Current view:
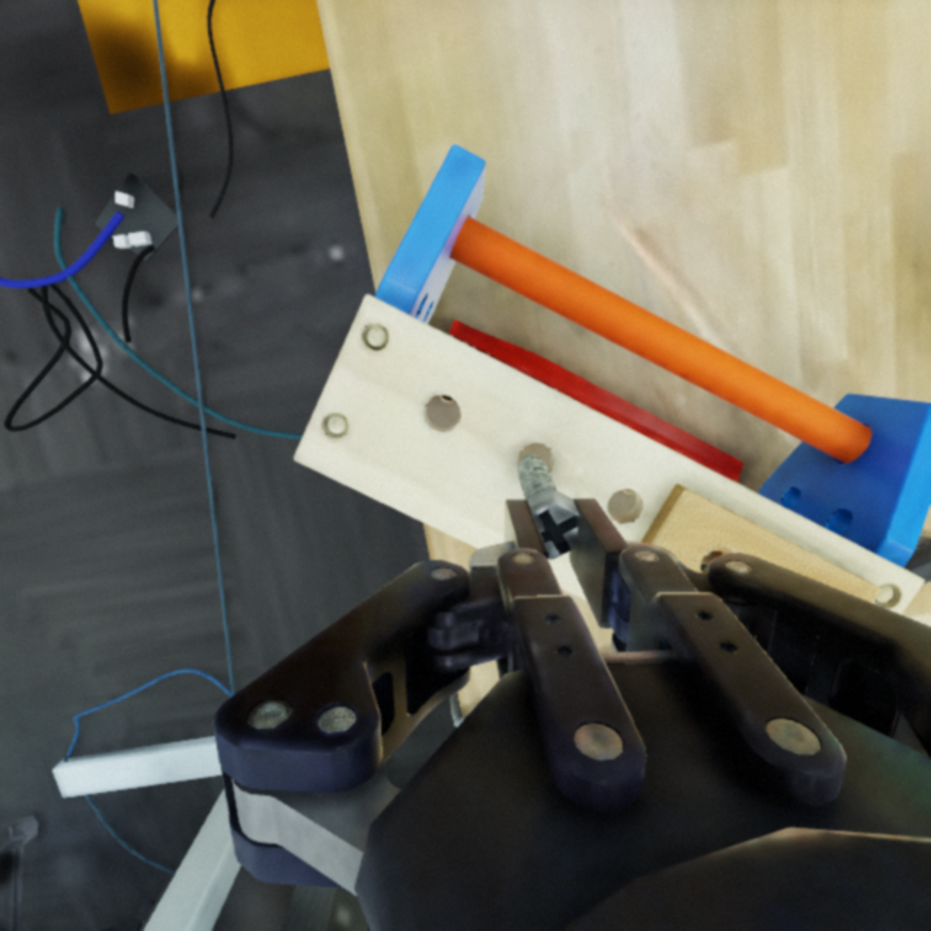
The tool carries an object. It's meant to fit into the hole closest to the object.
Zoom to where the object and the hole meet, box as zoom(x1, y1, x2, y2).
zoom(430, 380, 580, 530)
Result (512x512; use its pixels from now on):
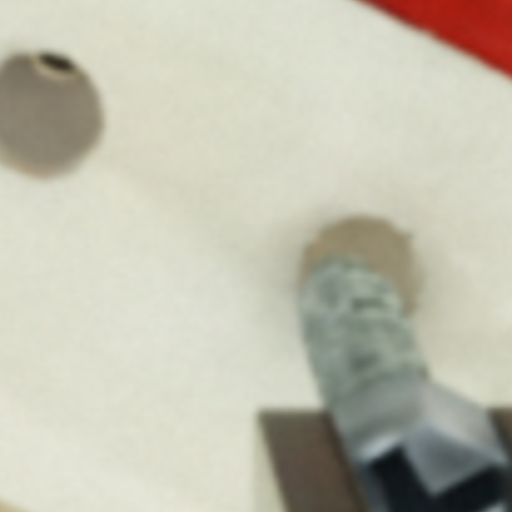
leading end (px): (338, 281)
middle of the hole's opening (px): (361, 277)
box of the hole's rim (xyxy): [299, 216, 422, 337]
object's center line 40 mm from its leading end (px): (399, 458)
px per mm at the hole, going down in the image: 8.6
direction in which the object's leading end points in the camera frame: [-0.04, -0.41, 0.91]
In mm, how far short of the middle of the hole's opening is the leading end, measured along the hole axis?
Can't tell exactly when looking along the axis: about 0 to 21 mm. A look from the side would help.
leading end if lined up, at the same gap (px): (367, 288)
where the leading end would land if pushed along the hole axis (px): (332, 270)
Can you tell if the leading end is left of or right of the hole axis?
left
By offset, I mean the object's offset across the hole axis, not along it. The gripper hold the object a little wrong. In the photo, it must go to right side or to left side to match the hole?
Right side
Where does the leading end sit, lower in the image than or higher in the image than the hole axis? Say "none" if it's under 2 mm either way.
none
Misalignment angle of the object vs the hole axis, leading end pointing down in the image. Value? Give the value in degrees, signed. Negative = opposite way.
-12
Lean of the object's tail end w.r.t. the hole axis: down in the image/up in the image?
down
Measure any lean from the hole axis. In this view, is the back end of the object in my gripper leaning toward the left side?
No
